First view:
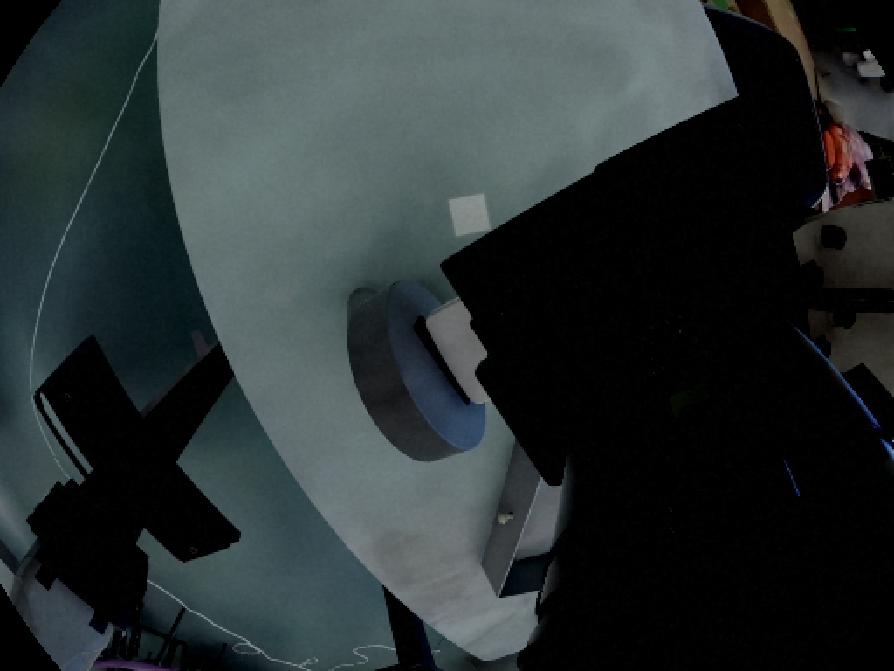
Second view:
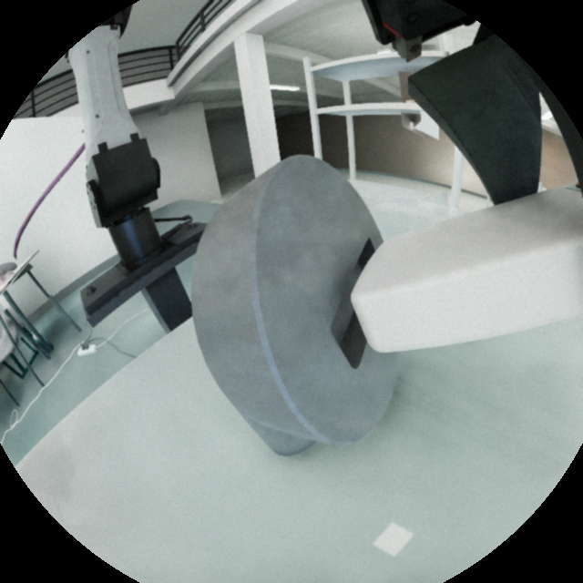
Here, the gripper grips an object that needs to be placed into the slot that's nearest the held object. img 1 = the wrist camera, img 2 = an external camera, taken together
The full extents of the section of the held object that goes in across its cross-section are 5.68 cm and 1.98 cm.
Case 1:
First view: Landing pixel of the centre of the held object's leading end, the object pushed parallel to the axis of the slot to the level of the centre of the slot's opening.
(443, 361)

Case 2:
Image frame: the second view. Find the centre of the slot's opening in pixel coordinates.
(365, 291)

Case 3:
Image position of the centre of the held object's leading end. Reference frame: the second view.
(375, 284)

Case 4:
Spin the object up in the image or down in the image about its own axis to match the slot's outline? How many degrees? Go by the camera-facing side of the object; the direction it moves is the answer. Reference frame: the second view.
9.4 degrees down

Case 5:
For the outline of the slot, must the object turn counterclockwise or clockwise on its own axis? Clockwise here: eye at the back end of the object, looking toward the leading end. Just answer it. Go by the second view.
counterclockwise

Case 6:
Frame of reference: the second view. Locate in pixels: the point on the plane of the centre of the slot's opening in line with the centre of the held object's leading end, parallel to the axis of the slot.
(364, 286)

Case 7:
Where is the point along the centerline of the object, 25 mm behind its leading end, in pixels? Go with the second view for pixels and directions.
(445, 267)

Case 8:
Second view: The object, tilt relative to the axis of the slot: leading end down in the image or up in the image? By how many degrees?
1.4 degrees down

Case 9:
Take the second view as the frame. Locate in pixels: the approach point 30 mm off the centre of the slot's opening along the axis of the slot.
(449, 274)

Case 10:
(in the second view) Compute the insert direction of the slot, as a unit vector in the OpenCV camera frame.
[-0.76, 0.18, 0.63]

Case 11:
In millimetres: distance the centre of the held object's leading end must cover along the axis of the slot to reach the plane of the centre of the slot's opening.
4 mm

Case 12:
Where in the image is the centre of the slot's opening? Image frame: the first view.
(444, 360)

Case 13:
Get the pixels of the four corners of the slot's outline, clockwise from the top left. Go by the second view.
(368, 234), (384, 273), (355, 376), (327, 325)

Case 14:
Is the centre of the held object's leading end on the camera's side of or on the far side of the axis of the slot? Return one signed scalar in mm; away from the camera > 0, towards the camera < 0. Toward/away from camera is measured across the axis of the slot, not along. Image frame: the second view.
0

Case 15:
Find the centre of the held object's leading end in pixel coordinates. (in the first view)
(450, 358)

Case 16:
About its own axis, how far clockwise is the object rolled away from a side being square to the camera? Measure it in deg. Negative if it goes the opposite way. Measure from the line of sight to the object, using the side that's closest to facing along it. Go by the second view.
-20.9

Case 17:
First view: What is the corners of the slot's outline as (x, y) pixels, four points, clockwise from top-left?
(420, 311), (470, 386), (468, 408), (412, 328)

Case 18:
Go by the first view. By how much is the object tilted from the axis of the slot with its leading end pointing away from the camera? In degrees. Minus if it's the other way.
1.4
